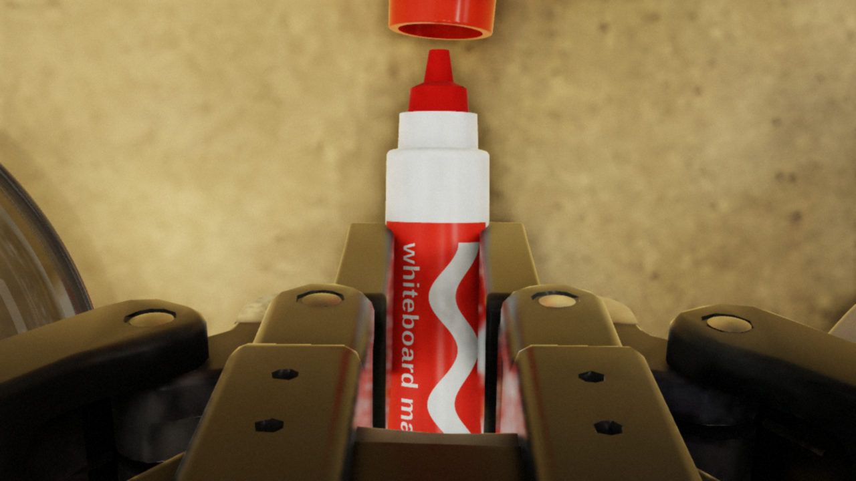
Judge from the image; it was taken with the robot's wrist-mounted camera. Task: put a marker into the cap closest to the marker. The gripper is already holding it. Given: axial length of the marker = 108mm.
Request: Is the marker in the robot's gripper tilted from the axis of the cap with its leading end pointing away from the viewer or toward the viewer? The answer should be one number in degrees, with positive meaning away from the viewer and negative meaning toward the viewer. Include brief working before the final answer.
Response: If it were straight, the marker would be seen about 82° from end-on
It's seen about 82° from end-on
Its back end leans 82 - 82 = 0°
Final answer: 0
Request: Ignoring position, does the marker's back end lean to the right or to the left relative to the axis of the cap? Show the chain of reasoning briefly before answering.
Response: Leading end at (439, 50)
50 mm back along its center line: (435, 364)
If it were straight, that would be at (418, 363)
The difference has a component of 17.3 px to the right
At about 6.22 px/mm, that's 17.3 / 6.22 = 2.8 mm
Its back end leans asin(2.8 / 50) = 3° that way, so its leading end points to the left
Final answer: Right
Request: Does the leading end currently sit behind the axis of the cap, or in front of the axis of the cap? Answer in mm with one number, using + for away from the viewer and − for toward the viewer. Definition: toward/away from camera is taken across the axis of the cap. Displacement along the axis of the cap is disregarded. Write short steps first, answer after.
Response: Leading end at (439, 50), cap at (440, 31)
Gap along the axis ≈ 2.9 mm
Pushed straight in, it lands at (440, 32)
Its miss has a component of 0.6 px away from the viewer
Scale that way ≈ 1.06 px/mm
Offset = 0.6 / 1.06 = 0.6 mm
Final answer: 0.6
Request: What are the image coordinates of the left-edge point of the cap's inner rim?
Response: (397, 28)
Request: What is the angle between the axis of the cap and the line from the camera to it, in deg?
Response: 81
